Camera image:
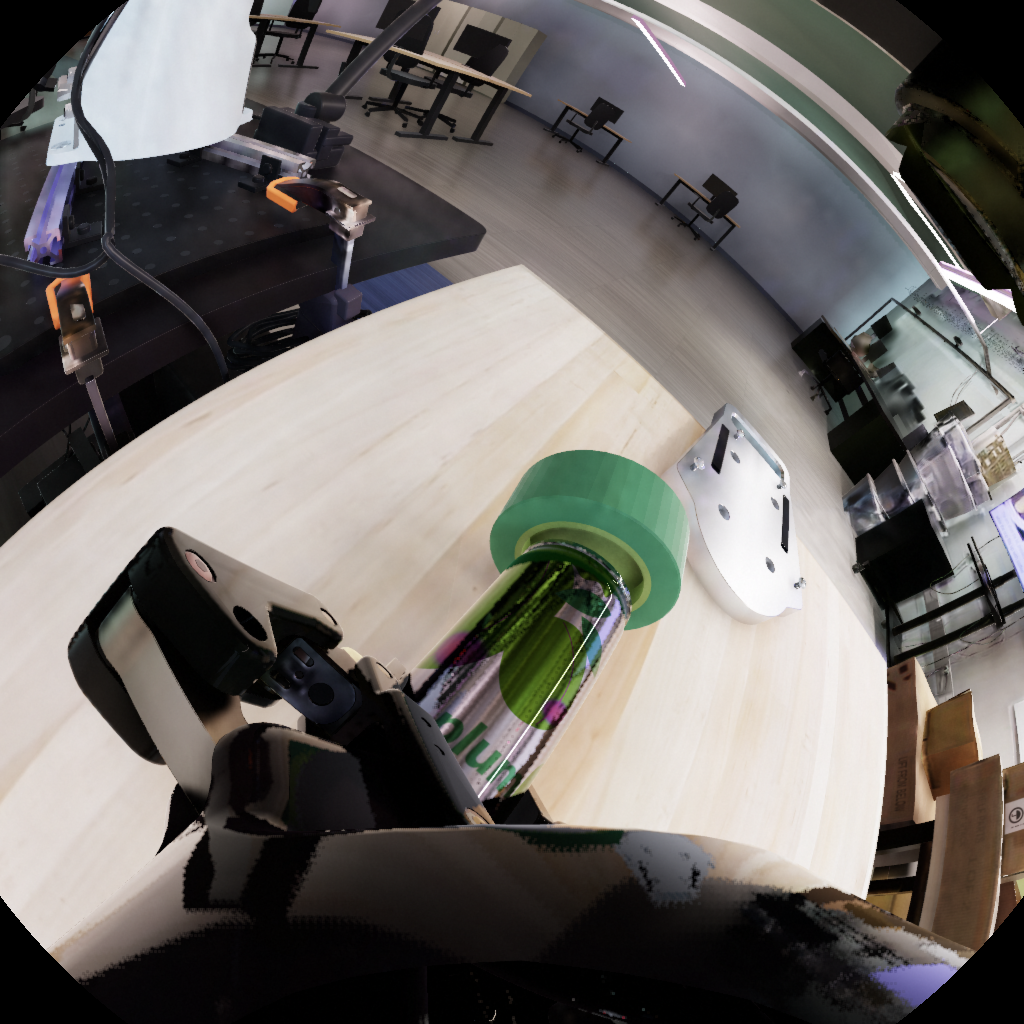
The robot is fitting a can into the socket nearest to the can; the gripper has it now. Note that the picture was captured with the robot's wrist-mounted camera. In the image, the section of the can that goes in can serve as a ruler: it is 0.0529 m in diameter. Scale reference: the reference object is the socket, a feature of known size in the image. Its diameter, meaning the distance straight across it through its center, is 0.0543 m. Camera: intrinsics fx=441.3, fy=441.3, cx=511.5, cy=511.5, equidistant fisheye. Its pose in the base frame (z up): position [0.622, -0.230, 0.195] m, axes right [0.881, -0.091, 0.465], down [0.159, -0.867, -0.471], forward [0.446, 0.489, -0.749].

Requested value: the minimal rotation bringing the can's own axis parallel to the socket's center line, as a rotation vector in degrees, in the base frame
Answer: [0, 0, 12]
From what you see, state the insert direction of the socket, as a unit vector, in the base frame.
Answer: [0.52, 0.85, 0.00]
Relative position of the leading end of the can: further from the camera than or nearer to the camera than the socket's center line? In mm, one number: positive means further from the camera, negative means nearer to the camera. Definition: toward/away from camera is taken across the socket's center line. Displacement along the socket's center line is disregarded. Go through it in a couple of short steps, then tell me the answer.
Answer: Leading end at (573, 589), socket at (580, 574)
Gap along the axis ≈ 8.7 mm
Pushed straight in, it lands at (579, 574)
Its miss has a component of 0.1 px further from the camera
Scale that way ≈ 1.43 px/mm
Offset = 0.1 / 1.43 = 0.1 mm
=> 0.1
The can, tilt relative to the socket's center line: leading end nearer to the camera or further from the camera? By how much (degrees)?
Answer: further, 5°
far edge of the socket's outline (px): (568, 606)
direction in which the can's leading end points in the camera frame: [0.54, -0.52, 0.67]
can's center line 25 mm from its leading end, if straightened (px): (553, 639)
